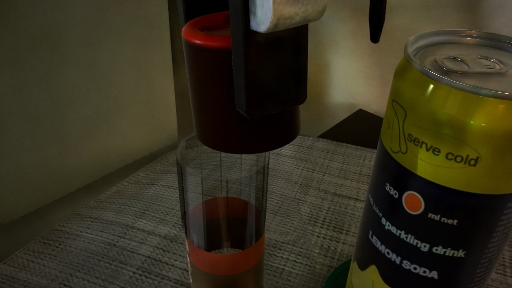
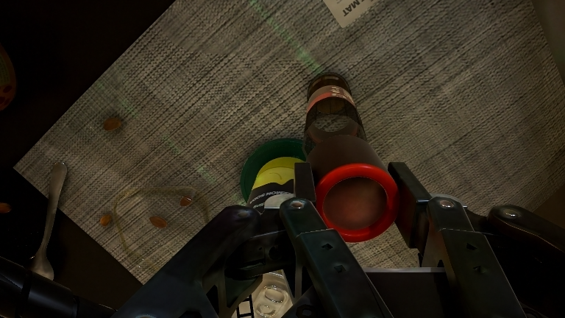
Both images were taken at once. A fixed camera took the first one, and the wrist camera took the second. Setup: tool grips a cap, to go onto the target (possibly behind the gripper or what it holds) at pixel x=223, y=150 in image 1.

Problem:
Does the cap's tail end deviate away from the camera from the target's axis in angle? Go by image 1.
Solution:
Yes
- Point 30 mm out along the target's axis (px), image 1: [222, 72]
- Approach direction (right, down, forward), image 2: [0.10, -0.41, 0.91]
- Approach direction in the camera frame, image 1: [-0.03, 0.83, 0.56]
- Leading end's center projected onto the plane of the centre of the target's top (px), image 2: [341, 167]
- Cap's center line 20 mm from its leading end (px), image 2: [347, 188]
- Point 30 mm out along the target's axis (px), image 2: [335, 171]
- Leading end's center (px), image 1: [248, 127]
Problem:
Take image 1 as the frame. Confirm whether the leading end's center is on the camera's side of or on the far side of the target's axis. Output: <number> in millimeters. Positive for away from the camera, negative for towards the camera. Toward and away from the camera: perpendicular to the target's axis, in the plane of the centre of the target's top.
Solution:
+9.2
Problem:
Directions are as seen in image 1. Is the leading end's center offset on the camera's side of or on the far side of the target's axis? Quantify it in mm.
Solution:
9.2 mm to the far side
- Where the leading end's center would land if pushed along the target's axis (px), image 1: [247, 136]
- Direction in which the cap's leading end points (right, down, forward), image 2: [0.01, -0.39, 0.92]
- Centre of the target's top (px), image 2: [334, 145]
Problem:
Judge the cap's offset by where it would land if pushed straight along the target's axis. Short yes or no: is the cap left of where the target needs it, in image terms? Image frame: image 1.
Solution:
No
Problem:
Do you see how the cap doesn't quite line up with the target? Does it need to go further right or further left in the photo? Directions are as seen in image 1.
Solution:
It needs to go further left.
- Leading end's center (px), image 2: [341, 170]
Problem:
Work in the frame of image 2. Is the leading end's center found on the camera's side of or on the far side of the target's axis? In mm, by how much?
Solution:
12.4 mm to the far side
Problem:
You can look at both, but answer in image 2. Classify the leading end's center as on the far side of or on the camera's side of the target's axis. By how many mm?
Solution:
12.4 mm to the far side
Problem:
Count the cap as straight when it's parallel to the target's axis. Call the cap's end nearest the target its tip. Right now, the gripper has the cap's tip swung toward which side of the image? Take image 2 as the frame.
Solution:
Left
